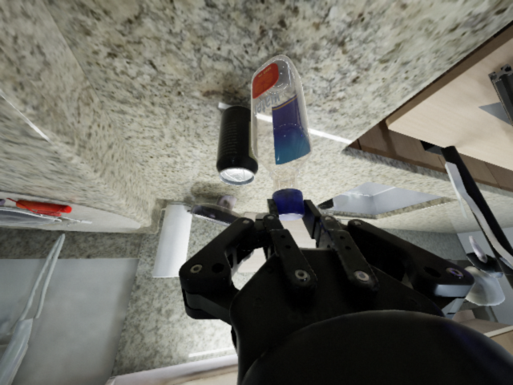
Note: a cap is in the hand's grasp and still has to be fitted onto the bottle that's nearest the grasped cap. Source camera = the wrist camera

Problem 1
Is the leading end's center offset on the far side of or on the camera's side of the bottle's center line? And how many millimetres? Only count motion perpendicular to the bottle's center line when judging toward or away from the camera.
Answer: Unclear from this view: probably between 7 mm to the camera's side and 5 mm to the far side. A closer look or another angle would help.
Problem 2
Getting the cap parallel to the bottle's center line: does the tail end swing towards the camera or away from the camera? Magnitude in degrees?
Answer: 2 degrees away
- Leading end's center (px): (286, 194)
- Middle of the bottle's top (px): (285, 191)
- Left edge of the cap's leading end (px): (271, 196)
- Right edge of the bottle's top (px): (298, 190)
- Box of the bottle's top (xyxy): [273, 186, 298, 195]
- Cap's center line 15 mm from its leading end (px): (288, 208)
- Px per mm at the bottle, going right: 1.0
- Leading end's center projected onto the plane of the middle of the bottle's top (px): (286, 191)
